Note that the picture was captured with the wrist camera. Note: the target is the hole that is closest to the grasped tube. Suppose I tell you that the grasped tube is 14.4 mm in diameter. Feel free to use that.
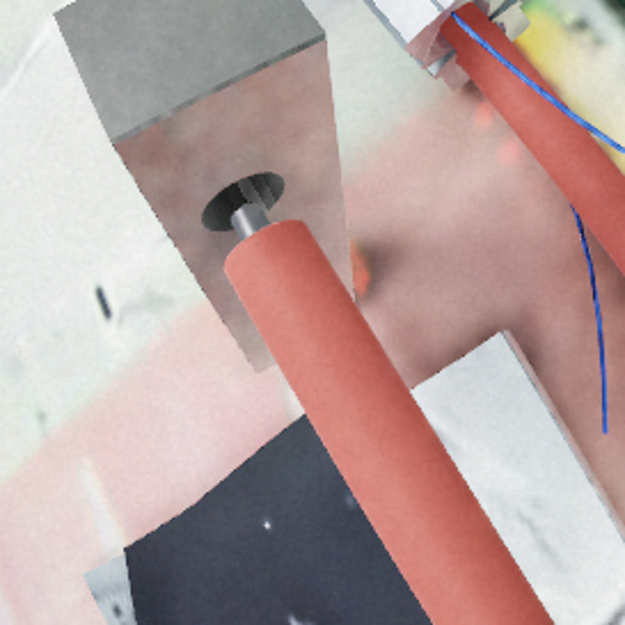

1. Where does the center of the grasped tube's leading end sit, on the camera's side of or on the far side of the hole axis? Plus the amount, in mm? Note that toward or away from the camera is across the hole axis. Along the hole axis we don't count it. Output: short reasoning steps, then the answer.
Leading end at (243, 210), hole at (243, 203)
Gap along the axis ≈ 3.4 mm
Pushed straight in, it lands at (233, 193)
Its miss has a component of 12.8 px towards the camera
Scale that way ≈ 2.93 px/mm
Offset = 12.8 / 2.93 = 4.4 mm
Final answer: camera's side, 4.4 mm
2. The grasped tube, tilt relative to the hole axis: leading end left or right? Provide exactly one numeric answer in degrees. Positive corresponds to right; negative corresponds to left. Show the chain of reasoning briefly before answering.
Leading end at (243, 210)
50 mm back along its center line: (412, 492)
If it were straight, that would be at (407, 495)
The difference has a component of 5.5 px right
At about 7.23 px/mm, that's 5.5 / 7.23 = 0.8 mm
Its rear end leans asin(0.8 / 50) = 1° that way, so its leading end points left
Final answer: -1
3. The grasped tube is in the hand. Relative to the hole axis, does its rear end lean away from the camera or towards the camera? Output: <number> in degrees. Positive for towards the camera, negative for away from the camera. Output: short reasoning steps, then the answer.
If it were straight, the grasped tube would be seen about 63° from end-on
It's seen about 68° from end-on
Its rear end leans 68 - 63 = 5° away from the camera, so its leading end points towards the camera
Final answer: -5
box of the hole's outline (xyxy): [201, 172, 285, 231]
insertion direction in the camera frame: [-0.47, -0.76, 0.45]
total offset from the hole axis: 4.4 mm
